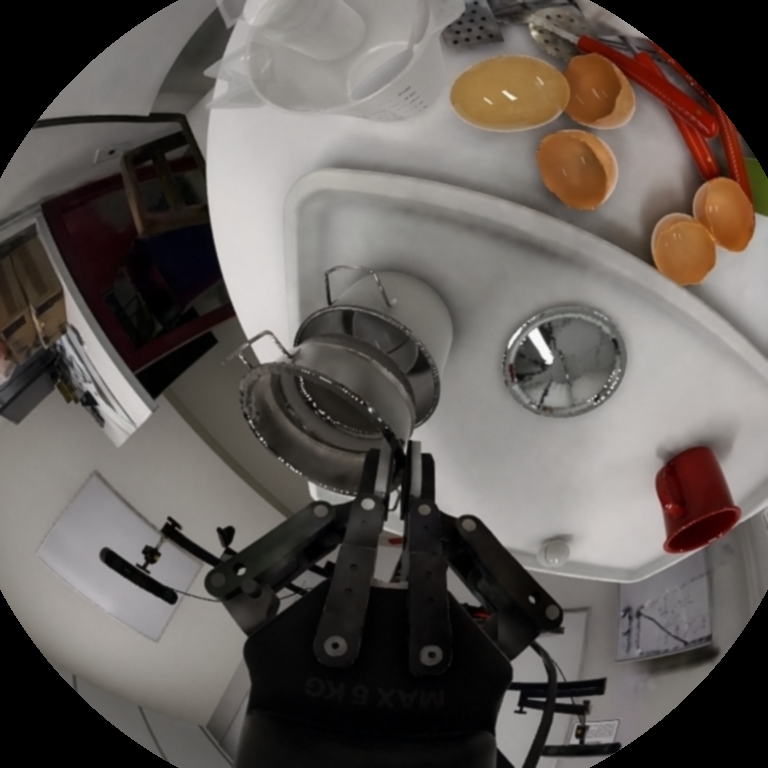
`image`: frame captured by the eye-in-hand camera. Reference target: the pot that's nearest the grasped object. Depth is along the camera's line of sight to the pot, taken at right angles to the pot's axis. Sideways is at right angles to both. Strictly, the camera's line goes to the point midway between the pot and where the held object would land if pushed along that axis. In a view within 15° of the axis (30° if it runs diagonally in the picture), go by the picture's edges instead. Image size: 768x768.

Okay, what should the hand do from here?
Move the grasped object 8.3 mm toward the camera. Then slide it straight in.

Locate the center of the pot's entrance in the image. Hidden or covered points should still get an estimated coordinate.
[360, 379]

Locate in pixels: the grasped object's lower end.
[351, 389]

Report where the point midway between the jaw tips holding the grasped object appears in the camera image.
[400, 449]

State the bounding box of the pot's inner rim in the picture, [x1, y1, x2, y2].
[297, 311, 434, 431]

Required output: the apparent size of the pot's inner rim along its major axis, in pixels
149 px

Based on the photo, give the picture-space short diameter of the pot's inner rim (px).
106 px

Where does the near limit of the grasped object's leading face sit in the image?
[379, 346]

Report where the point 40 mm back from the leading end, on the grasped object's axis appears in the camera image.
[320, 436]

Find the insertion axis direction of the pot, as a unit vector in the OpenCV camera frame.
[0.33, -0.61, 0.72]

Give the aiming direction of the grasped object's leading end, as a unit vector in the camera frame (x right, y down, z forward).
[0.34, -0.61, 0.72]

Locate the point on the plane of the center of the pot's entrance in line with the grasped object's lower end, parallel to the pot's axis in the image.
[354, 386]
